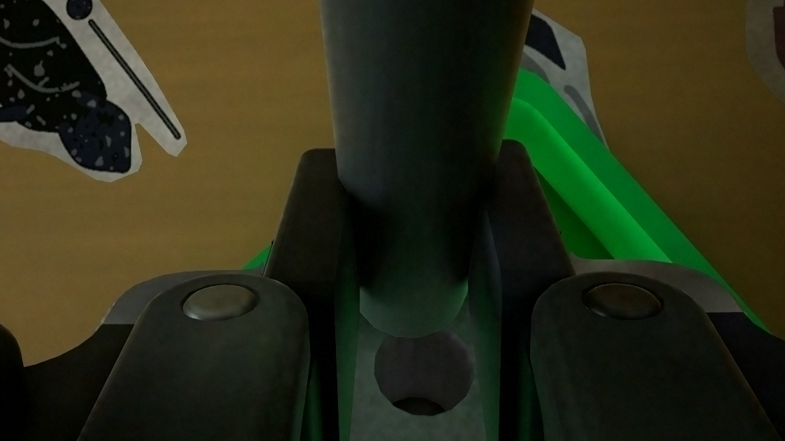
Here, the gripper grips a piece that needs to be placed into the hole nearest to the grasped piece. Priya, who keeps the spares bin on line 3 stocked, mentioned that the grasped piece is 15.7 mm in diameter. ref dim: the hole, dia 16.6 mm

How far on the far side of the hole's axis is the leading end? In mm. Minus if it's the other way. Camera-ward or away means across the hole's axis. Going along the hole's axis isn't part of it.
-2.0

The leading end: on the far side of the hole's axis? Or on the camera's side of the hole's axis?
Camera's side

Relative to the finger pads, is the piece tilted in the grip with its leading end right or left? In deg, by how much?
Left, 1 degree

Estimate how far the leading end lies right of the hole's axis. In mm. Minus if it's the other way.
-3.5

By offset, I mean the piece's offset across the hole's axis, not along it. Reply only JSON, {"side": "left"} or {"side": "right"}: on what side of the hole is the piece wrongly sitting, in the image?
{"side": "left"}

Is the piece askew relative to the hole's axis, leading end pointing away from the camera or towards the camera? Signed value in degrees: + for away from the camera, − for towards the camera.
8

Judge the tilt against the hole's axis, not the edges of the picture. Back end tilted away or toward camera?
toward
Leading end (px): (408, 285)
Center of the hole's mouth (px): (423, 367)
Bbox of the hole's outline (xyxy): [373, 322, 473, 415]
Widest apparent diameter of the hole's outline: 100 px
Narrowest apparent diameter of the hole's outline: 92 px
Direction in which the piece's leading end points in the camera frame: [0.02, 0.44, 0.90]
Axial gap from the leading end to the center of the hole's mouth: 32.0 mm
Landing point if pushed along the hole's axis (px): (402, 376)
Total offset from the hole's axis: 4.0 mm
